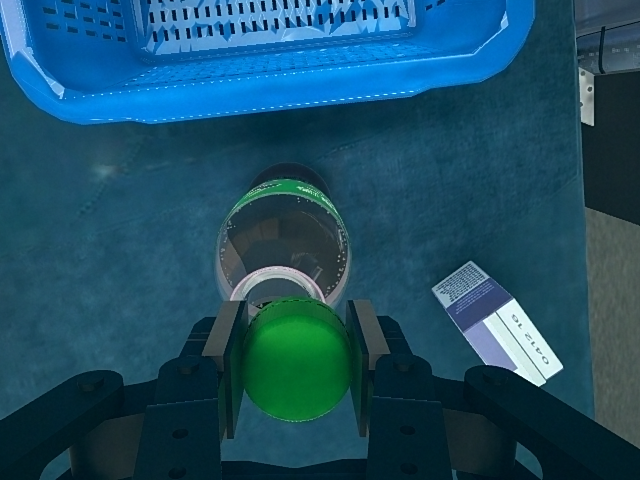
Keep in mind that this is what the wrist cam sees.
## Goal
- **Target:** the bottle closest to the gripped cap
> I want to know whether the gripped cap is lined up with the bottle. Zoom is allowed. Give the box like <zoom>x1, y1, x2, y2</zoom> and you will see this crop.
<zoom>190, 240, 390, 440</zoom>
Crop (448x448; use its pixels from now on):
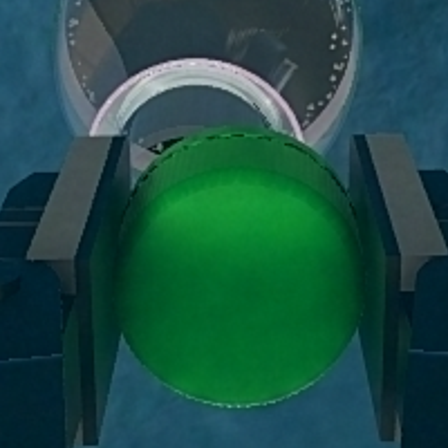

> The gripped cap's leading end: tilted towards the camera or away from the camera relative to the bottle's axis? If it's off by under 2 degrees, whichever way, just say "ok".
away

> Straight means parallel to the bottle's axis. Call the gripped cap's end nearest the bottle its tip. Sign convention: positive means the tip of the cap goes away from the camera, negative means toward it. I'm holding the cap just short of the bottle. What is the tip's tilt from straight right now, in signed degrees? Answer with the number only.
3

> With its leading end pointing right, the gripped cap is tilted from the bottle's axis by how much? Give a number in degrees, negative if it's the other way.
0

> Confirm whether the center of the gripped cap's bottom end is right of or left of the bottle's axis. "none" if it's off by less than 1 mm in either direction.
right

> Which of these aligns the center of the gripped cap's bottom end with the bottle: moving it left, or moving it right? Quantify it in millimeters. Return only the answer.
6.6 mm left

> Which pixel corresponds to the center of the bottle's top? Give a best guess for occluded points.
[191, 211]

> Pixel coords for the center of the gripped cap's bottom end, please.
[239, 238]

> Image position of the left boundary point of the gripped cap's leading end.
[120, 233]

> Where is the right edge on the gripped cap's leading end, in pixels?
[356, 244]

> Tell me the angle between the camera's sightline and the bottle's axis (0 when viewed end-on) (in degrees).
25

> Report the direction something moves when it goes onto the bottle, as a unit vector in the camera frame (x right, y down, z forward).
[-0.04, -0.25, 0.97]

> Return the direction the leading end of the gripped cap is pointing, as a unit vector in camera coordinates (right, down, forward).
[-0.05, -0.19, 0.98]

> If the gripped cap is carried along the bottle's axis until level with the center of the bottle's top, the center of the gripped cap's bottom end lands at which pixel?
[239, 211]
